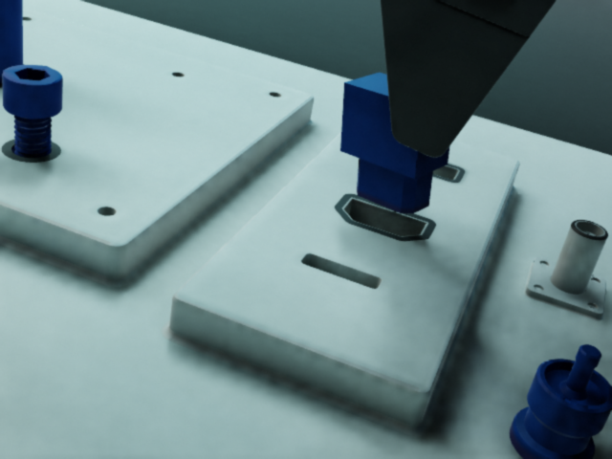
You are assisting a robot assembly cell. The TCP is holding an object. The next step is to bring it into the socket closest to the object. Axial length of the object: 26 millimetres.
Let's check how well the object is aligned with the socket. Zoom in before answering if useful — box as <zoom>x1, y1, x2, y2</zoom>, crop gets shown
<zoom>310, 120, 480, 290</zoom>
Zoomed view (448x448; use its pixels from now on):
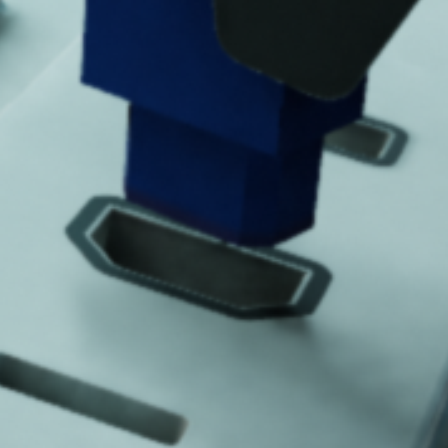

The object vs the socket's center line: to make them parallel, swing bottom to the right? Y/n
no

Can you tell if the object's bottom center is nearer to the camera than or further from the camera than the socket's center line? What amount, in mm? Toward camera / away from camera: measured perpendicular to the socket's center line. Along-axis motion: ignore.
0 mm
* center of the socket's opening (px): [194, 261]
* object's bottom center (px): [209, 209]
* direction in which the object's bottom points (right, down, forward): [-0.03, 0.89, 0.46]

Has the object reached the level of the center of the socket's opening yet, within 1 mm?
no
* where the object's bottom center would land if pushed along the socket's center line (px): [196, 262]
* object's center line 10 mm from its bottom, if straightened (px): [235, 106]
